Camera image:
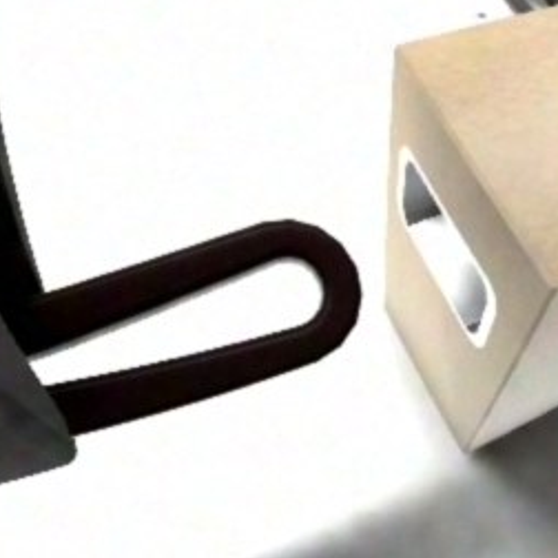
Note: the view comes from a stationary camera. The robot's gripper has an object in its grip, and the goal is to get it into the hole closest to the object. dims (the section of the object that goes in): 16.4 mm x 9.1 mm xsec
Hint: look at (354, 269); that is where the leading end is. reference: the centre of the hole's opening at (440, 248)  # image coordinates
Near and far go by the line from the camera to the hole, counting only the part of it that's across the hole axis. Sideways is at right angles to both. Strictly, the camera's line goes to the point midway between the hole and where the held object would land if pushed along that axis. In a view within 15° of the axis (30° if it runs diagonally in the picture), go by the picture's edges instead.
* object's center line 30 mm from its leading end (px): (109, 352)
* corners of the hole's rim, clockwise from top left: (406, 152), (490, 292), (473, 340), (402, 214)
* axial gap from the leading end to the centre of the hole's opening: 12.4 mm
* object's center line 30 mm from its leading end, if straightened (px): (107, 349)
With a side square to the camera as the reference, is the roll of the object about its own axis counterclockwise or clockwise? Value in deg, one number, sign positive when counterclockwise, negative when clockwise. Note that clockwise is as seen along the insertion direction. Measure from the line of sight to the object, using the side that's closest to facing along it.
+3
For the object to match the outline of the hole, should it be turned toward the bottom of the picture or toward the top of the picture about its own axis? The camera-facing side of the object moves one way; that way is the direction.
up
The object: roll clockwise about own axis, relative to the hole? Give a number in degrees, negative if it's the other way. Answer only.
+24
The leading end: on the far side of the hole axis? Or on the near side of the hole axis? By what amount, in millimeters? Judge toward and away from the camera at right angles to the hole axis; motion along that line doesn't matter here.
near side, 5.9 mm
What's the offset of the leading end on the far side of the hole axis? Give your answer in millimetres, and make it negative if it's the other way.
-5.9
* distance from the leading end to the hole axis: 6.0 mm
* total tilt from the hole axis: 1°
